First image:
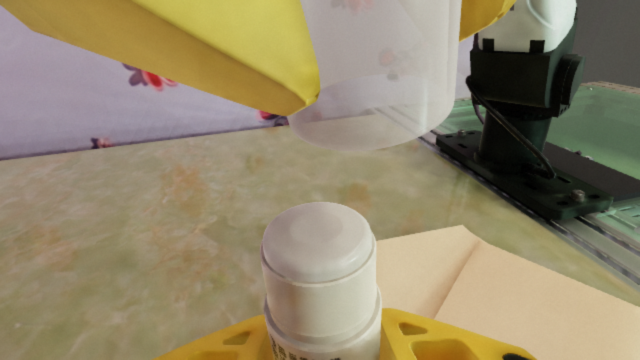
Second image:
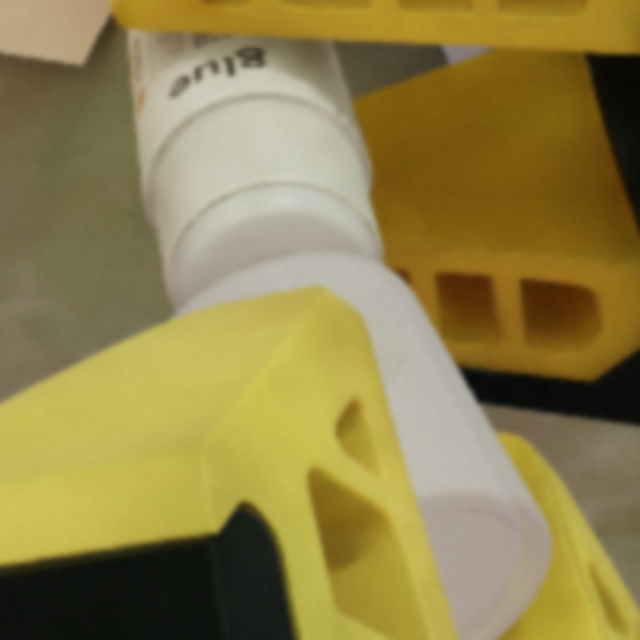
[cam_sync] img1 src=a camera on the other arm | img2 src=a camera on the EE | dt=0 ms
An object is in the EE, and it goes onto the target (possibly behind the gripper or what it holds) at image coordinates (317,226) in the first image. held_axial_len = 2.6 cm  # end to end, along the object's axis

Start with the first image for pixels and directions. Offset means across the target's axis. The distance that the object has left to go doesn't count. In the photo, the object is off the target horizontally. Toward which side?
The right side
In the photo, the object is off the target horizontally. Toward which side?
The right side
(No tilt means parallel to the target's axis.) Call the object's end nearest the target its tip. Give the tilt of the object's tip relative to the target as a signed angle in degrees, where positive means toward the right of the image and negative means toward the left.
+8°
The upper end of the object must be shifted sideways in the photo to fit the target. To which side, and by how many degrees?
Right, 8°
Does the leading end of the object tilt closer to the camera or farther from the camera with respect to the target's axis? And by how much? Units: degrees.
farther, 11 deg
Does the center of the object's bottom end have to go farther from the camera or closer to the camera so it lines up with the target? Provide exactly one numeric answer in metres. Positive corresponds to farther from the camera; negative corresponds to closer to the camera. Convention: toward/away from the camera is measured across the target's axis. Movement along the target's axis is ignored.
-0.001
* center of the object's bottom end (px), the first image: [367, 105]
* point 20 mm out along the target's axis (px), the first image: [310, 123]
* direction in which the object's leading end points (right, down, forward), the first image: [0.19, 0.77, 0.61]
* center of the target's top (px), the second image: [278, 291]
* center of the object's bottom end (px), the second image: [282, 365]
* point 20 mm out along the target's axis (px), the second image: [303, 423]
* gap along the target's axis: 0.022 m
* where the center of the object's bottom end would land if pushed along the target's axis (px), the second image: [256, 218]
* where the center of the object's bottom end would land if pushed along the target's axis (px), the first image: [365, 222]
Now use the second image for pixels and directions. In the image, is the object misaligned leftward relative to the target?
Yes
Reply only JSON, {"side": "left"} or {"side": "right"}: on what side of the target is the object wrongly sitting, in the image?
{"side": "left"}
